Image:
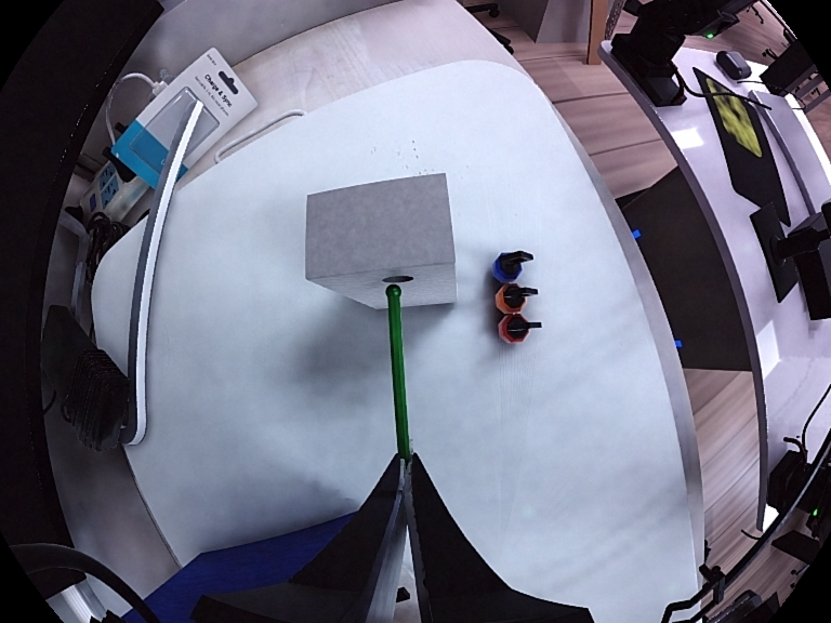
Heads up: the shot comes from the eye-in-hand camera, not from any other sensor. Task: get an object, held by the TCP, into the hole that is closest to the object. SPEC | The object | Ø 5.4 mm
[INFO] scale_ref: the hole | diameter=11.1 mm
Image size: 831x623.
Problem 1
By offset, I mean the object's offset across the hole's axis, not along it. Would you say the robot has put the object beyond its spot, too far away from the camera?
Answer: No
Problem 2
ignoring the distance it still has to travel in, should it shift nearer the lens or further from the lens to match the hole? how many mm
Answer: further from the lens, 4 mm
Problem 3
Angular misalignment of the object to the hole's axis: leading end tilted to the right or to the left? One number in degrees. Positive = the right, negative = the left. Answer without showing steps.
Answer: 0.4
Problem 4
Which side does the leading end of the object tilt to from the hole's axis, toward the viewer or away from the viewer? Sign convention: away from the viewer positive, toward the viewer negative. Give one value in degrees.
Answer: 0.4
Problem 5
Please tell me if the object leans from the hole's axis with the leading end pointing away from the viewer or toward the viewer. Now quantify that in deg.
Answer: Away, 0.4°
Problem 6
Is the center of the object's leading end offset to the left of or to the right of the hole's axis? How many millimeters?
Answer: Left, 2 mm
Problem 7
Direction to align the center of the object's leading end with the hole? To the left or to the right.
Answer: Right
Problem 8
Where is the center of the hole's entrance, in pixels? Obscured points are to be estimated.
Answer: [398, 279]
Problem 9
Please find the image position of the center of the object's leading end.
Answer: [393, 284]
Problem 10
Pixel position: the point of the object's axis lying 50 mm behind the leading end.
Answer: [402, 432]
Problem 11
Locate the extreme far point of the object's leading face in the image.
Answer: [393, 285]
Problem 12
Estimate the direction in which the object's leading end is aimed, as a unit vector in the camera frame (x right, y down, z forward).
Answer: [-0.06, -0.99, 0.12]
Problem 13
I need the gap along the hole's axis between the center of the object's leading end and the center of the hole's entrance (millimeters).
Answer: 2 mm
